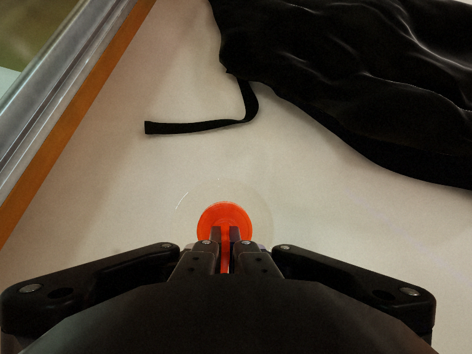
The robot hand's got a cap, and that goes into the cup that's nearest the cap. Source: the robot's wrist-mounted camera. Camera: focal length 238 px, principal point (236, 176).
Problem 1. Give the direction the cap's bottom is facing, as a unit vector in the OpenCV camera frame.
[-0.06, 0.01, 1.00]
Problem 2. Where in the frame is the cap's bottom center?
(224, 229)
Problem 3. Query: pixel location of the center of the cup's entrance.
(223, 226)
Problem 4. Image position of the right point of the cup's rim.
(273, 227)
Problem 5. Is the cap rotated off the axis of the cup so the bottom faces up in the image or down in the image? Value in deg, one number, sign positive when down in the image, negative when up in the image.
-20
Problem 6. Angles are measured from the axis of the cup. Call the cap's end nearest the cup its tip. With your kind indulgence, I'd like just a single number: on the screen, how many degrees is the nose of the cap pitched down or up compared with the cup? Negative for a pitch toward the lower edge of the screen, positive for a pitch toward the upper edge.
+20°
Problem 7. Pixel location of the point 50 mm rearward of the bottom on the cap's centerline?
(225, 247)
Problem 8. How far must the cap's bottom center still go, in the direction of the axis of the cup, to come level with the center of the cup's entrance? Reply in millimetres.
Can't tell exactly from nearly end-on: probably 17 to 40 mm. A side view would help.
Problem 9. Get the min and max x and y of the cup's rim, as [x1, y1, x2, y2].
[172, 179, 273, 280]
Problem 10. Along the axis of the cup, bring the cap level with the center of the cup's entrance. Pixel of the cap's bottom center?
(224, 233)
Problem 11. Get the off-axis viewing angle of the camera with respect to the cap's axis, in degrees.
12°
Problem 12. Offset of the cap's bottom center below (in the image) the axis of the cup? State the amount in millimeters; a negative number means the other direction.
5.5
